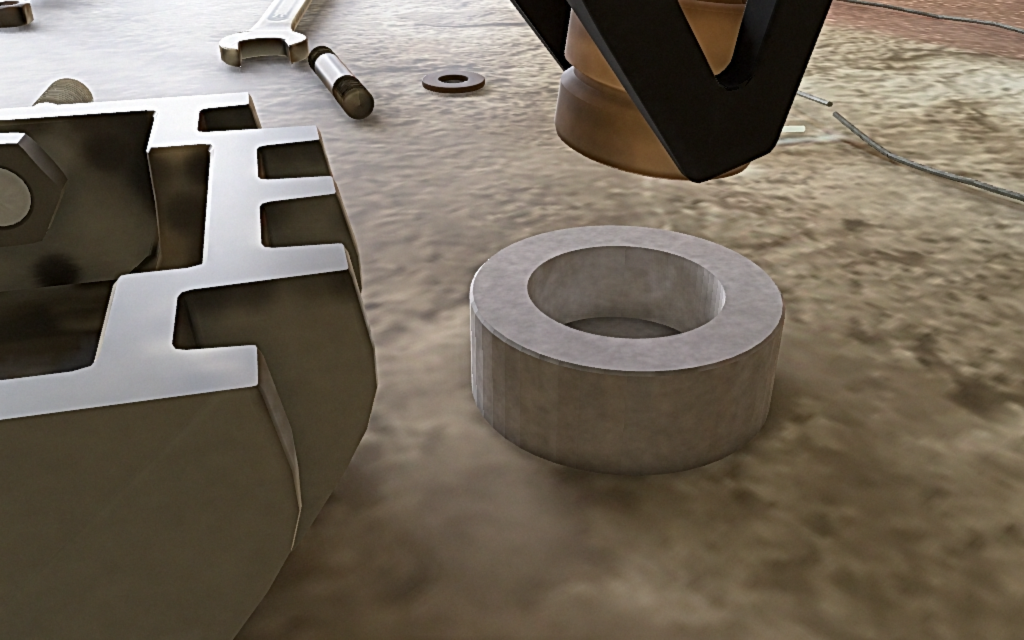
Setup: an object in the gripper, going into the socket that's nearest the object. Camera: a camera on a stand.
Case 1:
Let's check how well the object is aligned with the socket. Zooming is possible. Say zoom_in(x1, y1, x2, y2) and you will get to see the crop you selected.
zoom_in(460, 0, 1010, 550)
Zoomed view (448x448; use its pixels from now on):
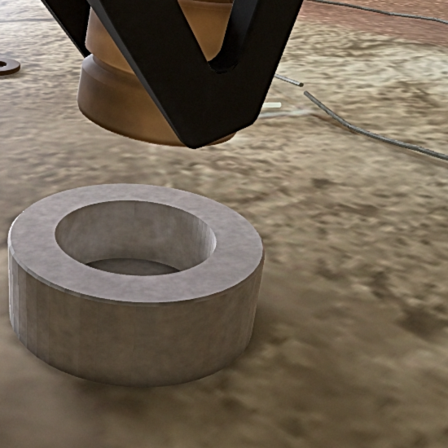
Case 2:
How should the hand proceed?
Tilt the object's upper end 7 degrees to the left, pivoting on its leading end. Move the object 2.6 mm to the left and 4.6 mm toward the viewer. Then guide it straight in.
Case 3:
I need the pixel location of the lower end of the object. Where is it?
(156, 118)
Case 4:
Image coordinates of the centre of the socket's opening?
(134, 234)
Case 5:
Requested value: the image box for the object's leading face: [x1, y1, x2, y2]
[76, 90, 236, 150]
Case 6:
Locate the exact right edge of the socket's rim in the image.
(216, 240)
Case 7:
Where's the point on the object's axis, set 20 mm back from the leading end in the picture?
(176, 19)
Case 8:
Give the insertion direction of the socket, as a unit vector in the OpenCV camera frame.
[0.00, 0.87, 0.50]
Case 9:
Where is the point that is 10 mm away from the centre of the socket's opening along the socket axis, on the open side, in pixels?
(137, 192)
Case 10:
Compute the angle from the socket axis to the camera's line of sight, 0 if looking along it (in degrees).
62 degrees
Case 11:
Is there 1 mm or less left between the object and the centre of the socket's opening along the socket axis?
no
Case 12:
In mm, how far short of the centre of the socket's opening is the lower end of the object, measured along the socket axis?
24.9 mm
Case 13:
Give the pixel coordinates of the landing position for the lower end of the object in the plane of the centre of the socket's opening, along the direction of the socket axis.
(147, 225)
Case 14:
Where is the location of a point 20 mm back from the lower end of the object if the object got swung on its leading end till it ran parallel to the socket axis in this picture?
(163, 18)
